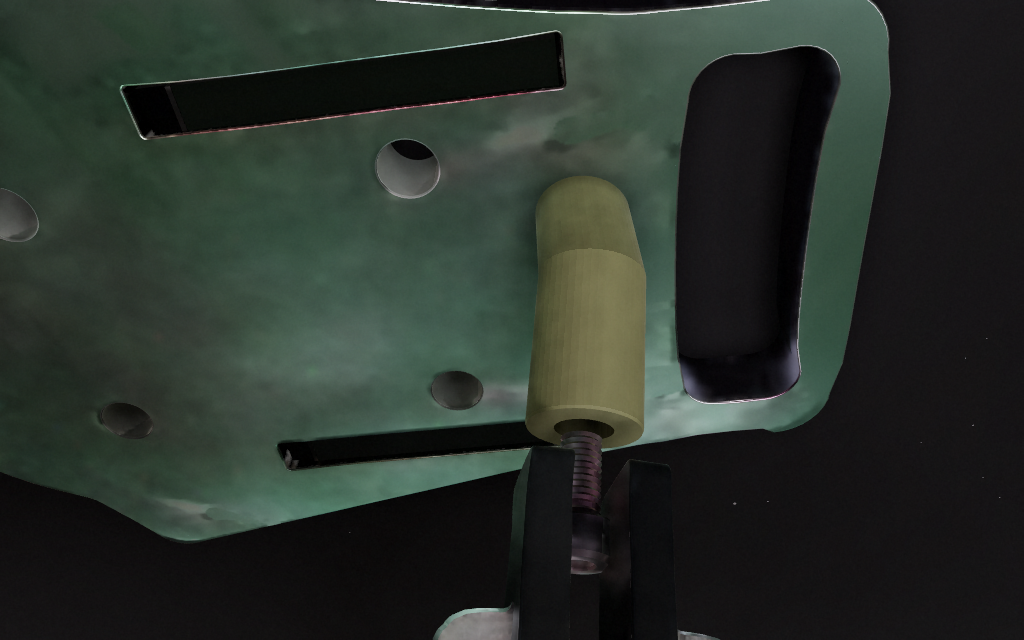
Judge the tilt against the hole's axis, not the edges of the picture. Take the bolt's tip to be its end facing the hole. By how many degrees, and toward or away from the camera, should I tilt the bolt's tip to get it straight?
5 degrees, toward the camera.
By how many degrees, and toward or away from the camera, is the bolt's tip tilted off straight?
5 degrees, away from the camera.
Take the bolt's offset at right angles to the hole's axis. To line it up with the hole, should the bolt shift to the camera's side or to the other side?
the other side
